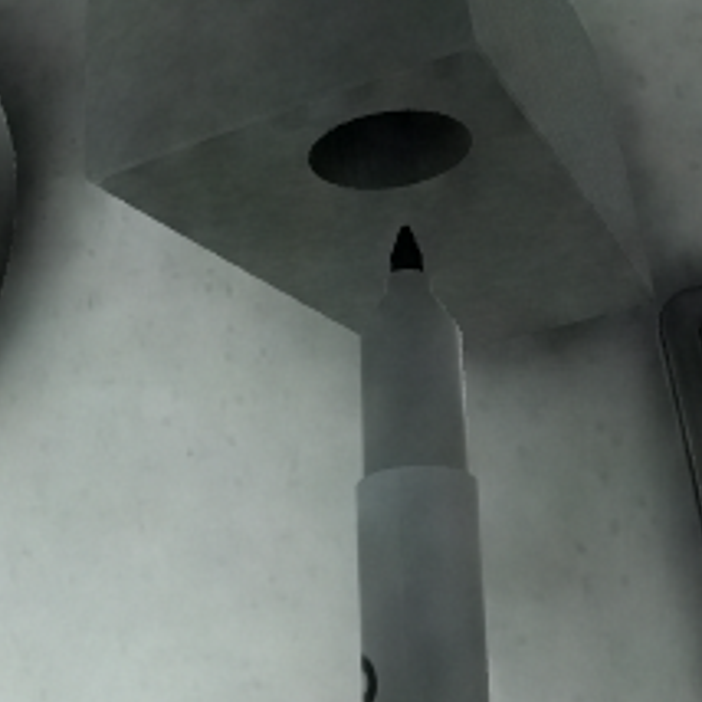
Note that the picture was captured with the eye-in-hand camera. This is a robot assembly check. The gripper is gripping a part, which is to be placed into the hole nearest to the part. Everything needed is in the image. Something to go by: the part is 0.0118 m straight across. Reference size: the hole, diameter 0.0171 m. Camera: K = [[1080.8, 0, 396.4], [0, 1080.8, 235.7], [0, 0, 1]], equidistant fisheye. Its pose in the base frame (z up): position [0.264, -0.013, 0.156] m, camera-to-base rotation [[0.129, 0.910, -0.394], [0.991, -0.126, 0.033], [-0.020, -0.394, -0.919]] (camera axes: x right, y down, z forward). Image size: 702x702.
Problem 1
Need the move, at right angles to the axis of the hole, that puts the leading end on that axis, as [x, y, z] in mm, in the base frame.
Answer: [0.0, -0.8, 9.0]
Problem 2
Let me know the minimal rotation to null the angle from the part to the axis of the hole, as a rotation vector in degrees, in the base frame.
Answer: [0, 9, 5]
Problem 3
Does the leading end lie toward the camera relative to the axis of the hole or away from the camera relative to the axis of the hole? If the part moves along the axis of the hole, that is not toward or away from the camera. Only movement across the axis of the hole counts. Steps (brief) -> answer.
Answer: Leading end at [405, 225], hole at [390, 152]
Gap along the axis ≈ 4.4 mm
Pushed straight in, it lands at [399, 189]
Its miss has a component of 37.8 px away from the camera
Scale that way ≈ 4.17 px/mm
Offset = 37.8 / 4.17 = 9.1 mm
=> Away
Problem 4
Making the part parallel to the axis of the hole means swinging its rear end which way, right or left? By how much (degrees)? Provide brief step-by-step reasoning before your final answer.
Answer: Leading end at [405, 225]
30 mm back along its center line: [416, 486]
If it were straight, that would be at [444, 496]
The difference has a component of 25.6 px left
At about 10.18 px/mm, that's 25.6 / 10.18 = 2.5 mm
Its rear end leans asin(2.5 / 30) = 5° that way, so its leading end points right
=> Right, 5°
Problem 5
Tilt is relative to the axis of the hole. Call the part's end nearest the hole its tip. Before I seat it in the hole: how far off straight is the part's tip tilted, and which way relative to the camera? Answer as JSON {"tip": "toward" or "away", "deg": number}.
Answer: {"tip": "away", "deg": 9}
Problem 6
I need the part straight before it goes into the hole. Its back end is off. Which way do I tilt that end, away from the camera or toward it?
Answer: Away from the camera.
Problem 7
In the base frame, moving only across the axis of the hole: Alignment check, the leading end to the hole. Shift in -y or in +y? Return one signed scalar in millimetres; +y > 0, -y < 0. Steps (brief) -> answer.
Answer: Move right ≈ -0.4 mm, along [0.00, 1.00, 0.04]
Move away from the camera ≈ -9.0 mm, along [0.00, 0.04, -1.00]
y: -0.4 × 1.0 + -9.0 × 0.04 = -0.8 mm
=> -0.8
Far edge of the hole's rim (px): [395, 187]
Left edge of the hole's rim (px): [308, 164]
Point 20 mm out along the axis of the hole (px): [416, 335]
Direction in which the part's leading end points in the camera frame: [-0.03, -0.84, 0.54]
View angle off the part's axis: 57°
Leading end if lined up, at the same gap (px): [396, 190]
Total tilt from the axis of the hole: 11°
